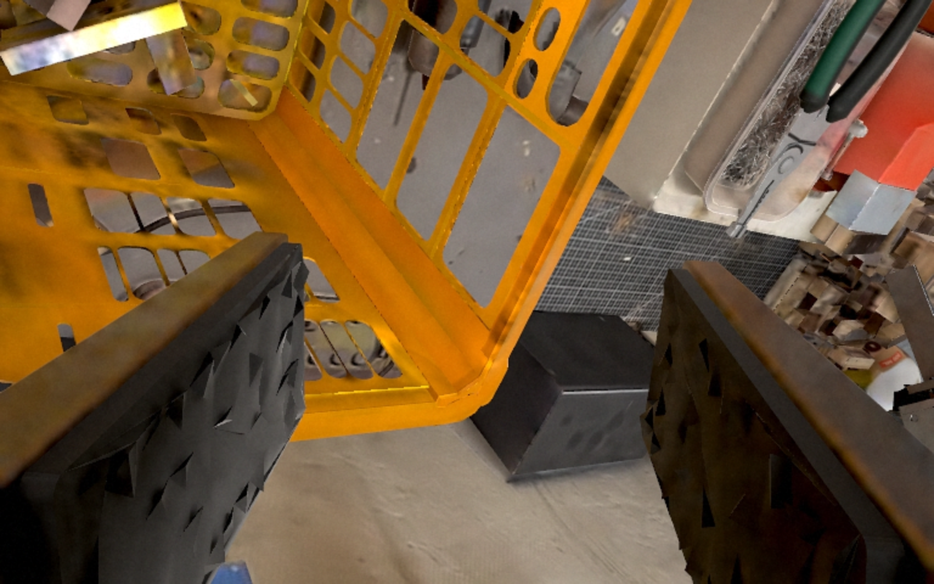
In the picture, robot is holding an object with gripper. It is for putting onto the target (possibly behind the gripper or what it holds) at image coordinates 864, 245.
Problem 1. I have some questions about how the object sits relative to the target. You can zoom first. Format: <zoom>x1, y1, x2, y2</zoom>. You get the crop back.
<zoom>764, 160, 934, 330</zoom>
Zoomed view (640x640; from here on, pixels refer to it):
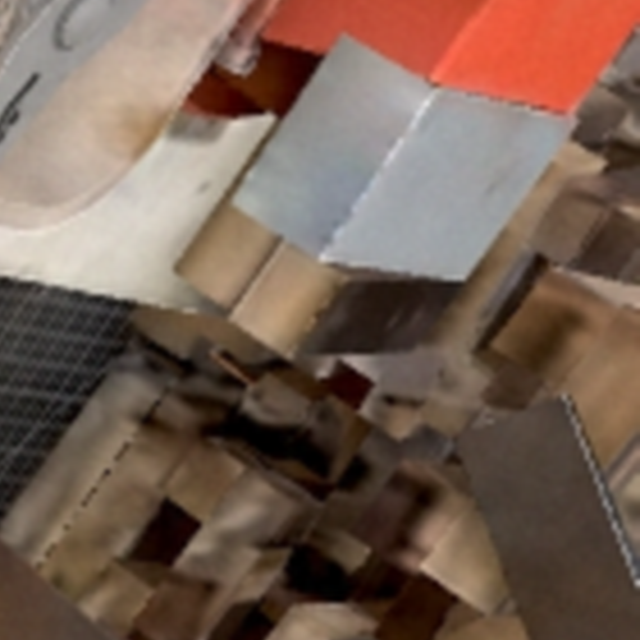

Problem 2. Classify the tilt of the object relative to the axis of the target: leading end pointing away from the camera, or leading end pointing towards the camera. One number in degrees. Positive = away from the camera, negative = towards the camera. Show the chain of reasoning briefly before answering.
If it were straight, the object would be seen about 71° from end-on
It's seen about 72° from end-on
Its back end leans 72 - 71 = 1° away from the camera, so its leading end points towards the camera
Answer: -1

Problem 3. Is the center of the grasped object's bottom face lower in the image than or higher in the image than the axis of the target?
lower

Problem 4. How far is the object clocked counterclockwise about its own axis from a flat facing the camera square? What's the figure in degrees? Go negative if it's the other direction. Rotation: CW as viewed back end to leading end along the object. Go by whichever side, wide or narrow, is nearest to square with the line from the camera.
9
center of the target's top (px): (378, 319)
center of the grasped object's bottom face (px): (500, 410)
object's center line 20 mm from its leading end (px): (579, 462)
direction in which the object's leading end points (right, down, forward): [-0.51, -0.58, 0.63]
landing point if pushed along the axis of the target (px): (370, 324)
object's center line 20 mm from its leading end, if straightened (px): (578, 462)
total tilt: 1 degree
